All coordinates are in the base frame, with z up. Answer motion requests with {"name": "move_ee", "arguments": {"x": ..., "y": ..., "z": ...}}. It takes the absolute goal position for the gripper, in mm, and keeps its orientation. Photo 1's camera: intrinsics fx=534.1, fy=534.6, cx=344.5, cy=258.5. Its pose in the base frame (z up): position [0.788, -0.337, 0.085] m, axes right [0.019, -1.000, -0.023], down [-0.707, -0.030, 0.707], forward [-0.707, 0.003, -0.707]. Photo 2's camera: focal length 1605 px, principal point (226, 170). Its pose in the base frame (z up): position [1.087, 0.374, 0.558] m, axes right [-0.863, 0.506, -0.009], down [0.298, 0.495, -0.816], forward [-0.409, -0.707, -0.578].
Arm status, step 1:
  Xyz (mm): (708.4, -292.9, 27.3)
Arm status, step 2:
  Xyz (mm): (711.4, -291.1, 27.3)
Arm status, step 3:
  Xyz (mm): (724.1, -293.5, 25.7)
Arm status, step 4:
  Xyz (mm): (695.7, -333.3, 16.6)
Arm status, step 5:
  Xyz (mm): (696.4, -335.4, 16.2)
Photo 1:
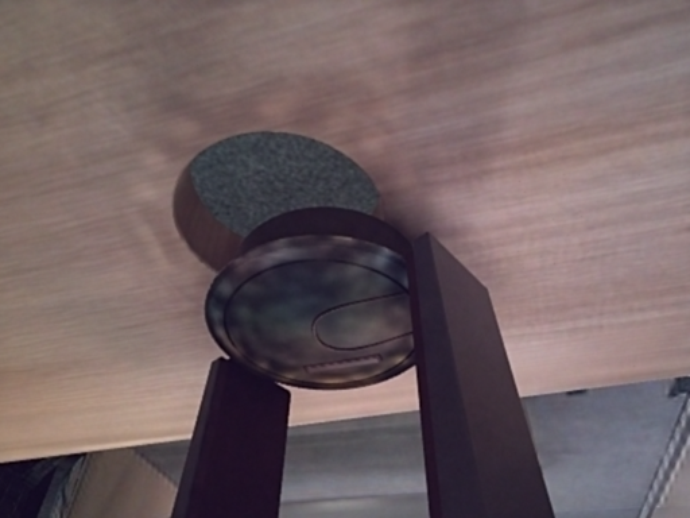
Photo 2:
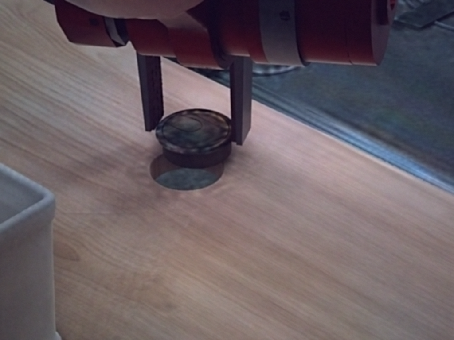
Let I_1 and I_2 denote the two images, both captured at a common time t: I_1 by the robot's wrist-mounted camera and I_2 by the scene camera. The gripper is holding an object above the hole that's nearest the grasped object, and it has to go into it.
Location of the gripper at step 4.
(695.7, -333.3, 16.6)
